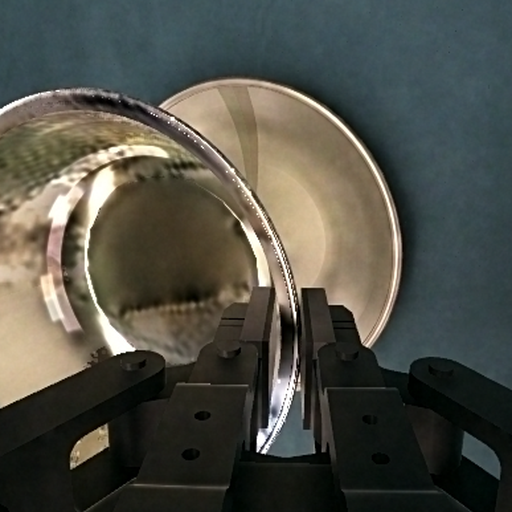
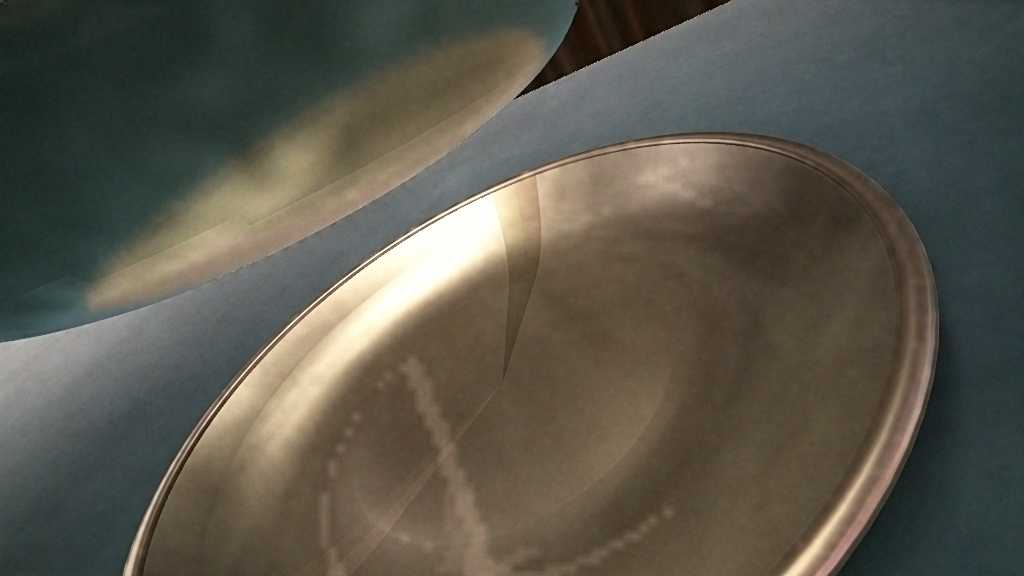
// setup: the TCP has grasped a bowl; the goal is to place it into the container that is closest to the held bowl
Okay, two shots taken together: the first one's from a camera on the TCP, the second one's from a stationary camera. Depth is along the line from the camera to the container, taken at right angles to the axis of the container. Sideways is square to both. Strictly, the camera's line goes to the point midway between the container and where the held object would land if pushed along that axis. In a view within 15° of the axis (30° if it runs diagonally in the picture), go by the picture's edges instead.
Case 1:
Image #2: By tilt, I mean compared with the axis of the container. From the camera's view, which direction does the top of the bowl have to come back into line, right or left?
Left
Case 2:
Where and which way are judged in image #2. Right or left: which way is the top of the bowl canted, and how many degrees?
Right, 5 degrees
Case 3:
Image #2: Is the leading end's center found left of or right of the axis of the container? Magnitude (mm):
left, 8.8 mm
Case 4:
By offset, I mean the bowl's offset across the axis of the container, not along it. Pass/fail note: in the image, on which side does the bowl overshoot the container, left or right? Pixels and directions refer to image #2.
Left
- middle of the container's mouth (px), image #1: (240, 245)
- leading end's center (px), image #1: (170, 273)
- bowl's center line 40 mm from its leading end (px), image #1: (100, 309)
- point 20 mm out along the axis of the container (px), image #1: (215, 258)
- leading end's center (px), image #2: (296, 175)
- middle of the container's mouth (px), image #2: (467, 328)
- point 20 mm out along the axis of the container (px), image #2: (408, 238)
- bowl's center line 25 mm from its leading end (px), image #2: (194, 6)
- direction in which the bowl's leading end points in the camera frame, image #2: [0.37, 0.81, 0.46]
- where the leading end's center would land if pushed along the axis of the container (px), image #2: (421, 349)
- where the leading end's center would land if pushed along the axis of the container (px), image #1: (220, 247)
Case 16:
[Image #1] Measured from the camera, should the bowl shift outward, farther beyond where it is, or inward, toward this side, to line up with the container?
Inward
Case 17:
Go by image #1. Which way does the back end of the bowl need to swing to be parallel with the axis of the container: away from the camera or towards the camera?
away
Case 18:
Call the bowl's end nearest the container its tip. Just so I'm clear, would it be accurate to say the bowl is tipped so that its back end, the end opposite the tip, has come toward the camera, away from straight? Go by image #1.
Yes
